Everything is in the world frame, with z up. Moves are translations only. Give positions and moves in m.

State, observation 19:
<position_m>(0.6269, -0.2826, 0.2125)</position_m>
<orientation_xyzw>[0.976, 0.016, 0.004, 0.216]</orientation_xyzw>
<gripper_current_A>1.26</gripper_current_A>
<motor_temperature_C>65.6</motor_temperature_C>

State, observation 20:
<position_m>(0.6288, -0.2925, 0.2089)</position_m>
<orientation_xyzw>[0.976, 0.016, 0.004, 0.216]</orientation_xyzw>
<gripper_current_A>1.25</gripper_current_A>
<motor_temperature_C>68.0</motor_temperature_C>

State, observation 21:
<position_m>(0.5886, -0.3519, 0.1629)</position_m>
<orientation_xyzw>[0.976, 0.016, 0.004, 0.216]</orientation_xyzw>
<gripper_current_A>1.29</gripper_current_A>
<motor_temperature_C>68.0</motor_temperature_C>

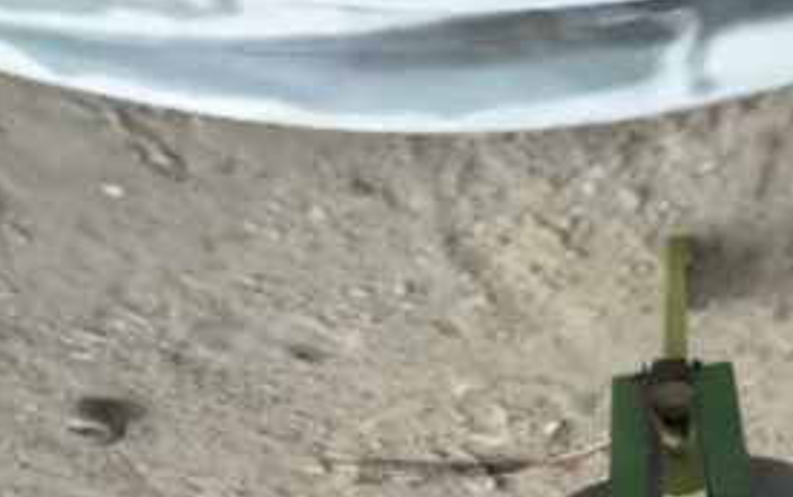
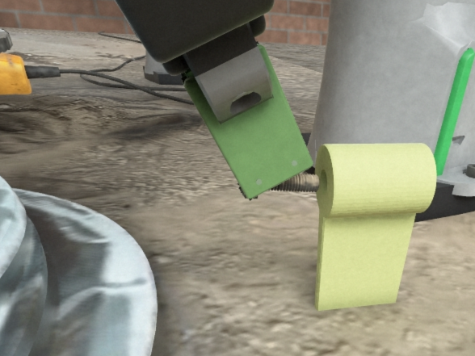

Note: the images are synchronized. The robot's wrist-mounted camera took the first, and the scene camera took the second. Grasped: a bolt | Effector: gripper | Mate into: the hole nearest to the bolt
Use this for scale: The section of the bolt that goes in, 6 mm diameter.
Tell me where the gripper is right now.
(0.5886, -0.3519, 0.1629)

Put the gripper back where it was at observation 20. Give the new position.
(0.6288, -0.2925, 0.2089)

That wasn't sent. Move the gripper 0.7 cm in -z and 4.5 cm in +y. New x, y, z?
(0.5886, -0.3069, 0.1559)
